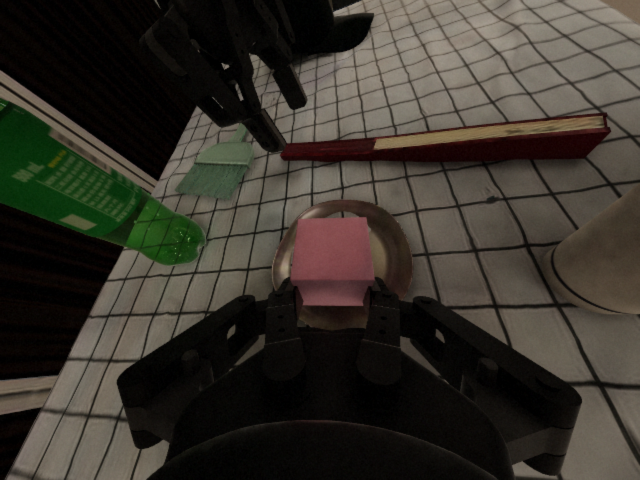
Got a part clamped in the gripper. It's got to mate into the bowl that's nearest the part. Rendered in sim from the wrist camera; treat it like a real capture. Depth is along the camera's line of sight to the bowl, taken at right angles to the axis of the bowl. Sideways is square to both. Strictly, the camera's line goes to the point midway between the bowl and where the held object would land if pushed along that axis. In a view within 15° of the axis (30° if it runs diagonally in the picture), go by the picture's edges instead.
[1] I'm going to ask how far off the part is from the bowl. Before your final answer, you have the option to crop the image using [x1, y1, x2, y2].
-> [170, 120, 530, 480]
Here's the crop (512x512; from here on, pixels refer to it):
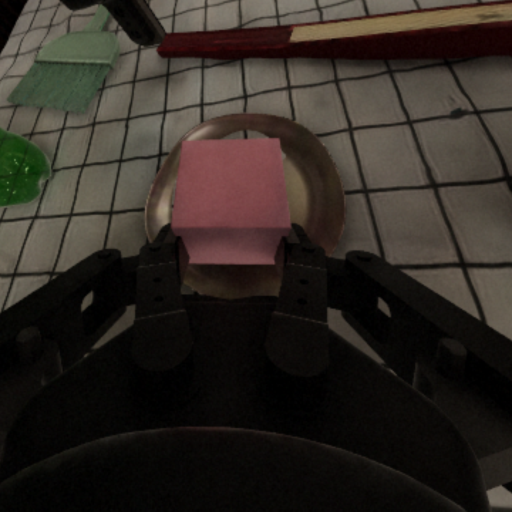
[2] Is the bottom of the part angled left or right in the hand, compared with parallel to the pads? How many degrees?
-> 0°
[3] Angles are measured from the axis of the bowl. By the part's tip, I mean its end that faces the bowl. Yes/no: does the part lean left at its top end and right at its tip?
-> no
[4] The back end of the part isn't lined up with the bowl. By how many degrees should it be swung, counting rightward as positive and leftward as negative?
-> -14°
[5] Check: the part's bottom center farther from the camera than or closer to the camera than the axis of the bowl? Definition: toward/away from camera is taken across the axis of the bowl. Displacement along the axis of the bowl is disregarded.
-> closer
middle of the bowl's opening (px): [234, 192]
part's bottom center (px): [231, 223]
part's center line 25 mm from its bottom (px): [230, 203]
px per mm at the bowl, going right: 1.4
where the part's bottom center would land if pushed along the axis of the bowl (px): [235, 229]
